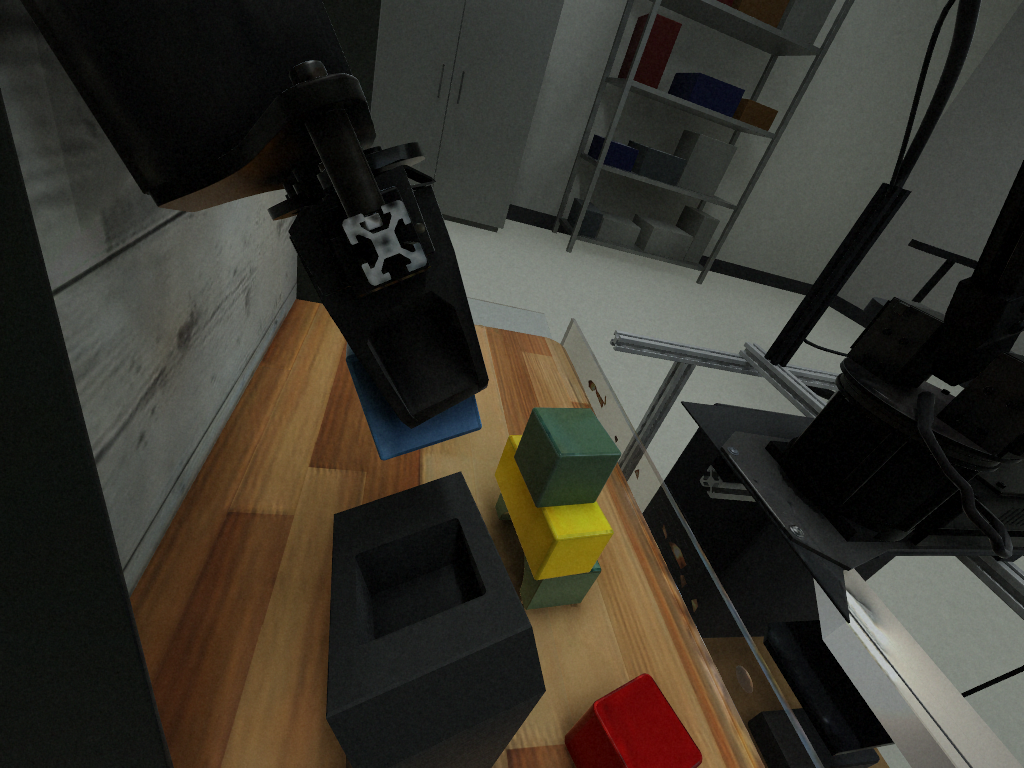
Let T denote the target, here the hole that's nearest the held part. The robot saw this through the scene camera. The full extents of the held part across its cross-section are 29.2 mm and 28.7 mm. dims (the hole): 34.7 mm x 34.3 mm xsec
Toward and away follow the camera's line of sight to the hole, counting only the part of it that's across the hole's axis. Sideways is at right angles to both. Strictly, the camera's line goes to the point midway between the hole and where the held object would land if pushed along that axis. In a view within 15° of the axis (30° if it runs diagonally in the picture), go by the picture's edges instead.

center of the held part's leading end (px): (426, 425)
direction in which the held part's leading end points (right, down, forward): [0.18, 0.91, 0.38]
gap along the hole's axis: 36.7 mm

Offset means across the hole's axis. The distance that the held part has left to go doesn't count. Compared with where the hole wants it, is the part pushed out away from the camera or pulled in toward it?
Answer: Pushed out
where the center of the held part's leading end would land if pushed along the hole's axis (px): (452, 520)
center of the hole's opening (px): (415, 572)

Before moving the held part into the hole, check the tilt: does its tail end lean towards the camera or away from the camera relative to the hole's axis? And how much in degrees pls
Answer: away, 1.2 deg

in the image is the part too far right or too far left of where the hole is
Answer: too far right
